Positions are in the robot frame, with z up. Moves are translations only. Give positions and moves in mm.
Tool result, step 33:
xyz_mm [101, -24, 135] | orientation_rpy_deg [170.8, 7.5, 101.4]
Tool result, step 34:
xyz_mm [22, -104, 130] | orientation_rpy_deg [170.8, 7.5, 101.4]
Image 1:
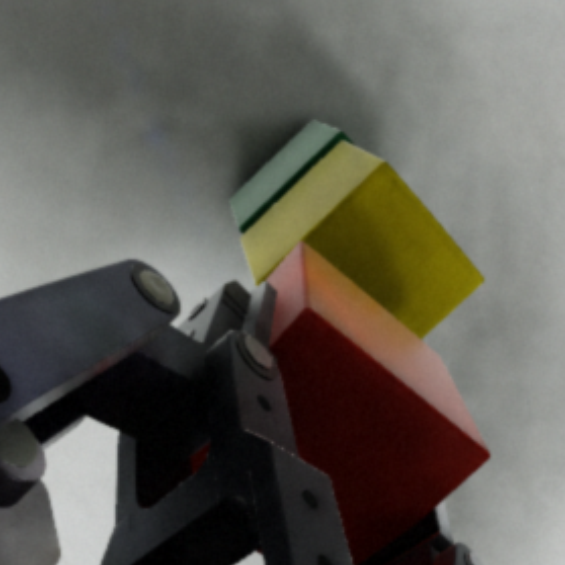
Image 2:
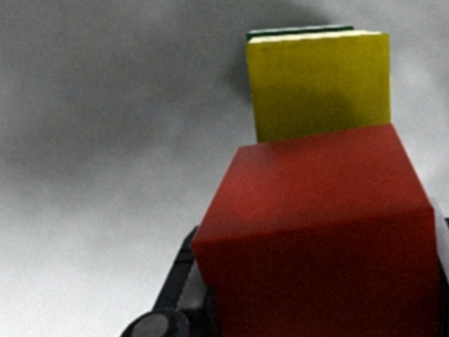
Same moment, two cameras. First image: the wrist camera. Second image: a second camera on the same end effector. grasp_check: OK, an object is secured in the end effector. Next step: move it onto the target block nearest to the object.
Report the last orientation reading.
[170.8, 7.5, 101.4]
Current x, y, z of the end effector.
[22, -104, 130]
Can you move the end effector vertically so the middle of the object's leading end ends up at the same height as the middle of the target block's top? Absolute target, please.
[22, -104, 114]
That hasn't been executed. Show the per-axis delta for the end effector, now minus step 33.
[-79, -80, -5]
